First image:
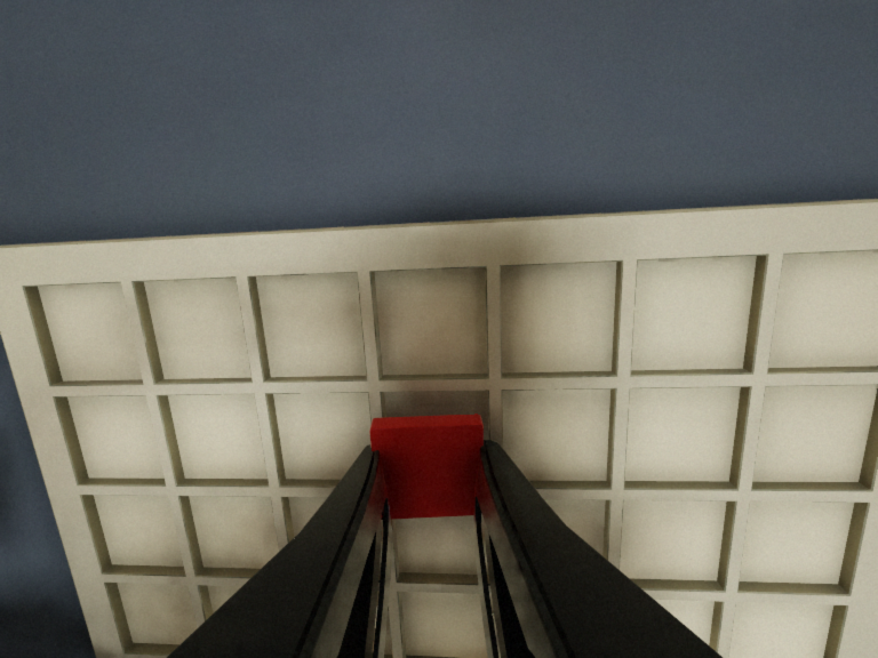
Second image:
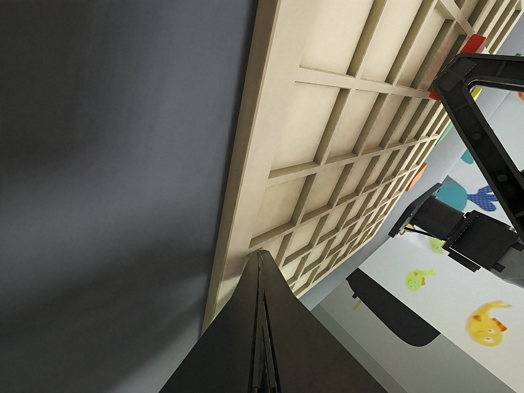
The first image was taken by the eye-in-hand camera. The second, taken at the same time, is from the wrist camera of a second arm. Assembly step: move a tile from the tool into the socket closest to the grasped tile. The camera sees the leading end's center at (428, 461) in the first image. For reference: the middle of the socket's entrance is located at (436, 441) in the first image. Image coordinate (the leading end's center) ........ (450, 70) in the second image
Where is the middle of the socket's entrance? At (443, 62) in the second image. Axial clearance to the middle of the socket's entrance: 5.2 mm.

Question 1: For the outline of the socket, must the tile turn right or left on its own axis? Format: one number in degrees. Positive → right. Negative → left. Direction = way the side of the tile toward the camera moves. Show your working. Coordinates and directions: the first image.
Across its leading end, its midline runs from (375, 463) to (480, 458)
Matched to the socket, that would run from (375, 464) to (480, 457)
So it's rolled about 2° right
Answer: -2
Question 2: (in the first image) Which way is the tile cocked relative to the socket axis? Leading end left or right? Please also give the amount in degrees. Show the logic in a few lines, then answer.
Leading end at (428, 461)
10 mm back along its center line: (428, 489)
If it were straight, that would be at (423, 485)
The difference has a component of 6.4 px right
At about 4.61 px/mm, that's 6.4 / 4.61 = 1.4 mm
Its rear end leans asin(1.4 / 10) = 8° that way, so its leading end points left
Answer: 8 degrees left
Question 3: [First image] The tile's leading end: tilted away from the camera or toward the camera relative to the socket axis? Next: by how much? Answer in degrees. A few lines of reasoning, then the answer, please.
If it were straight, the tile would be seen about 31° from end-on
It's seen about 36° from end-on
Its rear end leans 36 - 31 = 5° away from the camera, so its leading end points toward the camera
Answer: 5 degrees toward
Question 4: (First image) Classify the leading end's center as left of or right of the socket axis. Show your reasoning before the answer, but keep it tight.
Leading end at (428, 461), socket at (436, 441)
Gap along the axis ≈ 5.2 mm
Pushed straight in, it lands at (430, 449)
Its miss has a component of 4.5 px left
Scale that way ≈ 3.97 px/mm
Offset = 4.5 / 3.97 = 1.1 mm
Answer: Left
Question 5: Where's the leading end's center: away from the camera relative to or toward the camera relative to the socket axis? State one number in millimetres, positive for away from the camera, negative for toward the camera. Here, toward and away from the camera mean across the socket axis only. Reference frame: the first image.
+2.8
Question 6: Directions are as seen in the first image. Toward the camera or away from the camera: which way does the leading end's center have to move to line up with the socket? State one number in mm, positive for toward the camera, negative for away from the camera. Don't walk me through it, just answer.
+2.8
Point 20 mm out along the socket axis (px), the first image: (427, 489)
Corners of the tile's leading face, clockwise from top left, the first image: (371, 417), (480, 412), (479, 501), (379, 505)
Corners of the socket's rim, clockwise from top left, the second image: (456, 21), (467, 35), (433, 93), (418, 90)
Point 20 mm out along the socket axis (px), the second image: (492, 73)
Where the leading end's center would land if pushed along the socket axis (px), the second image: (439, 67)
